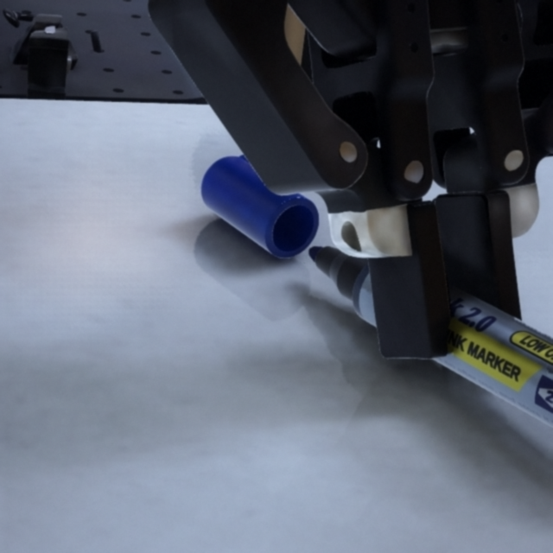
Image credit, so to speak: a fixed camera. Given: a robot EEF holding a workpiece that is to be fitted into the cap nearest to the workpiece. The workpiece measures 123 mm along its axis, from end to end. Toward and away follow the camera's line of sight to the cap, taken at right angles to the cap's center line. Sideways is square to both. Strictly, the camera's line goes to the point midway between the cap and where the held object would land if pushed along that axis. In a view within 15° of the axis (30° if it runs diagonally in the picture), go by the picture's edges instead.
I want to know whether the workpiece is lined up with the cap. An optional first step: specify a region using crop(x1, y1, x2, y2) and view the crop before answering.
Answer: crop(240, 160, 400, 320)
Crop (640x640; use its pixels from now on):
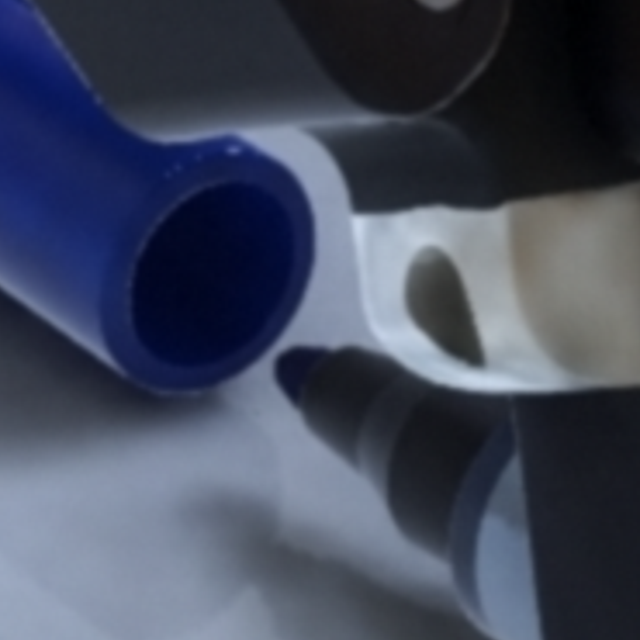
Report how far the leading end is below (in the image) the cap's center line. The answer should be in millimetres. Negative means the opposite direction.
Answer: 2
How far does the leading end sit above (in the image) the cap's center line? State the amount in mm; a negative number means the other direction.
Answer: -2
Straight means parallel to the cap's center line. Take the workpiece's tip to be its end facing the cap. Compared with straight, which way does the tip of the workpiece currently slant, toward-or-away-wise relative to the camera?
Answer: Away from the camera
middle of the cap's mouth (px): (211, 274)
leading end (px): (281, 361)
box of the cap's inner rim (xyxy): [128, 180, 294, 368]
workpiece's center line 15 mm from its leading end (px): (413, 433)
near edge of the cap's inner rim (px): (149, 233)
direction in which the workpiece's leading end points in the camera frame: [-0.56, -0.32, 0.76]
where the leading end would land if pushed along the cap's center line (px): (202, 308)
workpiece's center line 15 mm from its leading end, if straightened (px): (414, 450)
